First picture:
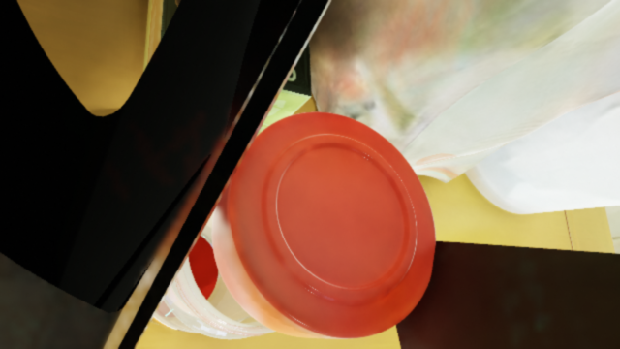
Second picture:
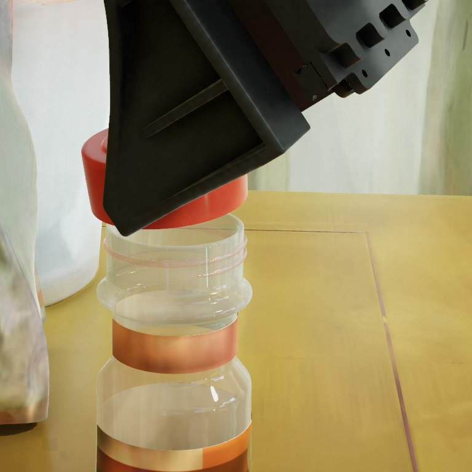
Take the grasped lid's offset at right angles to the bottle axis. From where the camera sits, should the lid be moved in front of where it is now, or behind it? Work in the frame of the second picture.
in front
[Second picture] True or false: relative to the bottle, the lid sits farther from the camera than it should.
True
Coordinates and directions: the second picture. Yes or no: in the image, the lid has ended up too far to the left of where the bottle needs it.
Yes
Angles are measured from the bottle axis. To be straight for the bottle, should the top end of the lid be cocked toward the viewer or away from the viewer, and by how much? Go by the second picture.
Away from the viewer, 3°
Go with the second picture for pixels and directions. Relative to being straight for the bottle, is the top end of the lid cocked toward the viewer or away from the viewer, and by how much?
Toward the viewer, 3°
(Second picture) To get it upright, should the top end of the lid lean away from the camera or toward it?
away
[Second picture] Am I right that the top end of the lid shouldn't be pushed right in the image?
No
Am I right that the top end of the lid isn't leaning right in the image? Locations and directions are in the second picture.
Yes
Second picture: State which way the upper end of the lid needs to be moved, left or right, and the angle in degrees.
Right, 6 degrees
